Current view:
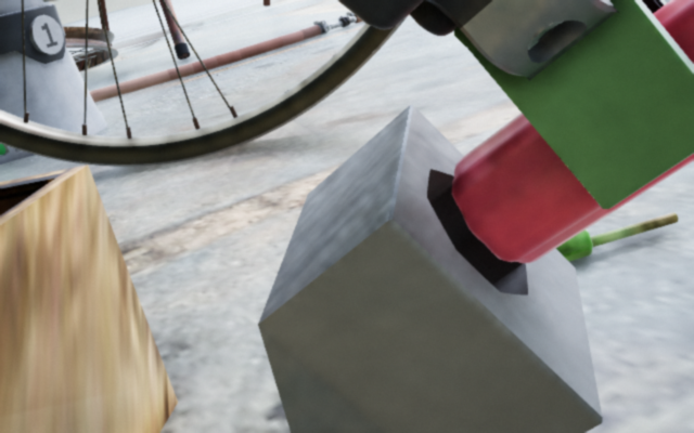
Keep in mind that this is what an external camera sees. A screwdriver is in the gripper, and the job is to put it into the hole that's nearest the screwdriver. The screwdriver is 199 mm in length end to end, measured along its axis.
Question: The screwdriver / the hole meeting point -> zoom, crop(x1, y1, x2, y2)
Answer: crop(340, 90, 590, 340)
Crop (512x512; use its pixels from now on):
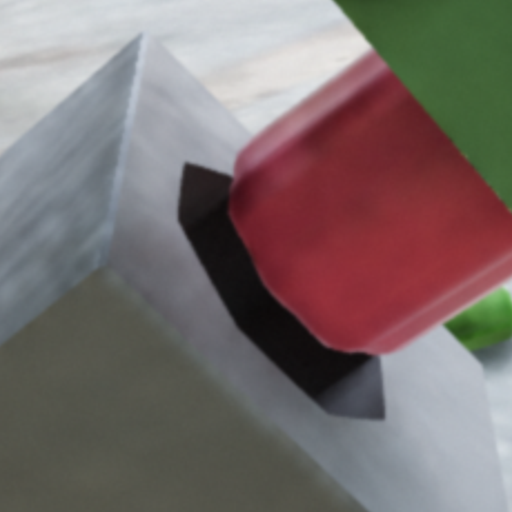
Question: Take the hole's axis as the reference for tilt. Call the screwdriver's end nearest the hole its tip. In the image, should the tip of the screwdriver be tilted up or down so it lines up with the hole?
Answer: down
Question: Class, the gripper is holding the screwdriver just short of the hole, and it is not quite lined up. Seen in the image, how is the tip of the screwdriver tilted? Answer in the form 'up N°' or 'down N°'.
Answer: up 2°
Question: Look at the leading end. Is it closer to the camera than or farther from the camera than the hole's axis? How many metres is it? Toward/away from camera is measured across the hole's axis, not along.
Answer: 0.0020 m farther
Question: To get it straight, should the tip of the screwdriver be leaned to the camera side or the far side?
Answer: Lean it 3° to the camera side.
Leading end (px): (296, 263)
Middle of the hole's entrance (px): (284, 289)
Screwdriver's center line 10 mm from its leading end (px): (381, 204)
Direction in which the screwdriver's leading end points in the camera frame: [-0.69, 0.54, 0.49]
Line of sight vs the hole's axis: 71°
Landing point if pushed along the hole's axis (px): (281, 274)
